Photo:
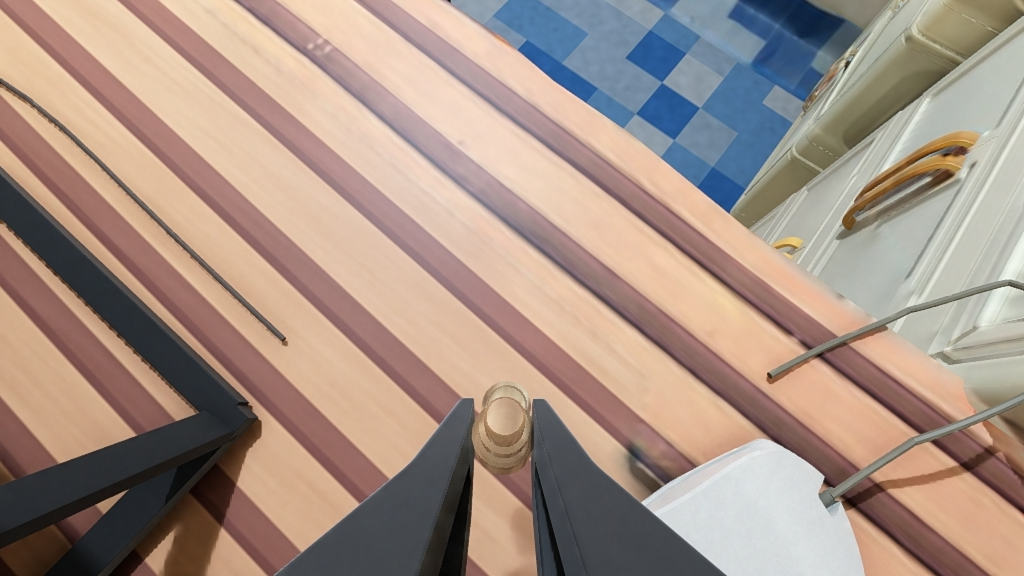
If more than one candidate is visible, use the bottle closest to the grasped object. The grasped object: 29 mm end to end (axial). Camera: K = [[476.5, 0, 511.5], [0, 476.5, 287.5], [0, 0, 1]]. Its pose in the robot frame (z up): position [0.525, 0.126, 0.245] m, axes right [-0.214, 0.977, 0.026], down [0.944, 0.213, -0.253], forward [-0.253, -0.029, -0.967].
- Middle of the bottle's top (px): (507, 405)
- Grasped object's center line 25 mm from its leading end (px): (504, 421)
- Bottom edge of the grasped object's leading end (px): (503, 475)
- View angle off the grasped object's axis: 10°
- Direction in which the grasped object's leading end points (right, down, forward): [-0.02, 0.47, 0.88]
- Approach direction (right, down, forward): [-0.03, 0.25, 0.97]
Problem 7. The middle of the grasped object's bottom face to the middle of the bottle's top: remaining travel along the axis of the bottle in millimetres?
Unclear when looking along the axis: roughly 1 to 15 mm. A look from the side would settle it.
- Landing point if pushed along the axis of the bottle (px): (503, 442)
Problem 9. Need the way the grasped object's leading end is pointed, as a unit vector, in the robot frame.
[0.22, 0.05, -0.97]
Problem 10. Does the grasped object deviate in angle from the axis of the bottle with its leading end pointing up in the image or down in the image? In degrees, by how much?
Down, 13°
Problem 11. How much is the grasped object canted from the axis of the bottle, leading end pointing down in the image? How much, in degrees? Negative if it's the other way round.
13
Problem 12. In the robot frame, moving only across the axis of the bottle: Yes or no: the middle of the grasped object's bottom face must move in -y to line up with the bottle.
Yes
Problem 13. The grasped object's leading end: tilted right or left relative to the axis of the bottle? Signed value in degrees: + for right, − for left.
0
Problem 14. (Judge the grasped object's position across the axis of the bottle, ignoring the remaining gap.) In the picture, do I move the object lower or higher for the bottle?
Move it higher in the picture.
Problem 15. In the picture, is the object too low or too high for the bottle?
It's too low in the picture.
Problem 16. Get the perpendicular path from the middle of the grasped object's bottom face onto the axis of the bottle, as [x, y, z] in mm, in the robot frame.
[-9.1, -1.0, 0.0]
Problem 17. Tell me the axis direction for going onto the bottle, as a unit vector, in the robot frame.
[0.00, 0.00, -1.00]
